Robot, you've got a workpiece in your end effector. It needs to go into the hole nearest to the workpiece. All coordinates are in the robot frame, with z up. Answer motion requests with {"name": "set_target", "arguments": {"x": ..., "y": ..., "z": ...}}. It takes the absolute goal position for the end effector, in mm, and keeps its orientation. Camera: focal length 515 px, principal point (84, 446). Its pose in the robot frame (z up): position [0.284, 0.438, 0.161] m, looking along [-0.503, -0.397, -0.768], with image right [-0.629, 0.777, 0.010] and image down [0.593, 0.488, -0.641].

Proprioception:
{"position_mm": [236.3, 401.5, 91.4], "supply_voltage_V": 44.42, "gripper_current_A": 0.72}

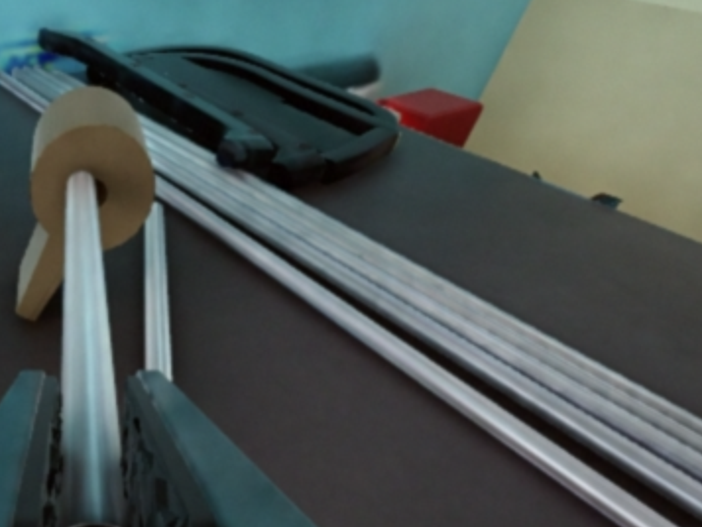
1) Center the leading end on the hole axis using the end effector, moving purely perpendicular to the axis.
{"name": "set_target", "arguments": {"x": 233.0, "y": 405.3, "z": 86.7}}
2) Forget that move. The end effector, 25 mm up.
{"name": "set_target", "arguments": {"x": 236.3, "y": 401.5, "z": 116.4}}
